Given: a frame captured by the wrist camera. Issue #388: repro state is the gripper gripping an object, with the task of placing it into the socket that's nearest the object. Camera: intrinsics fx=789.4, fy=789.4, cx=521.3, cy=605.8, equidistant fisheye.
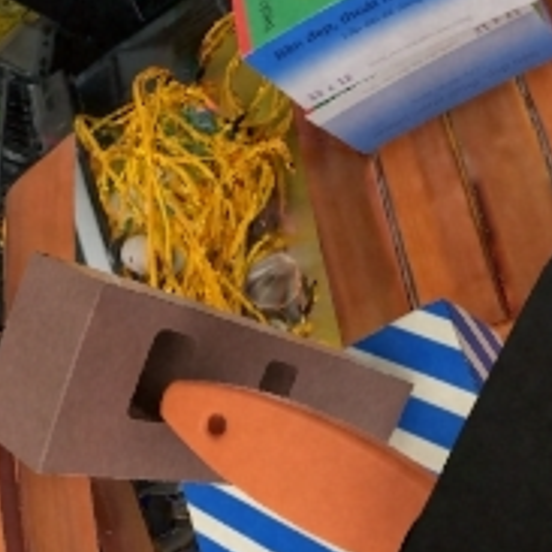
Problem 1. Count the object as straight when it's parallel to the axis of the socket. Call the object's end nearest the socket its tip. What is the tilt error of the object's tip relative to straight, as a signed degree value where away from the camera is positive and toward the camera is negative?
-15°

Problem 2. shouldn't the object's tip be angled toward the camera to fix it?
no

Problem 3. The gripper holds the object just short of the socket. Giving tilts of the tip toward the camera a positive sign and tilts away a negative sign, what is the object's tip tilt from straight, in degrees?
+15°

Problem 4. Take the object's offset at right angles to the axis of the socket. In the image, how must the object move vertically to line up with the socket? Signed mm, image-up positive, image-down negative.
+2.6 mm

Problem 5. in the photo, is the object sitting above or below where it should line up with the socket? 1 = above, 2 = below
2

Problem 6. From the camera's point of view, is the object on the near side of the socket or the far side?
The far side.

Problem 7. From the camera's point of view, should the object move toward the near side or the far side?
Toward the near side.
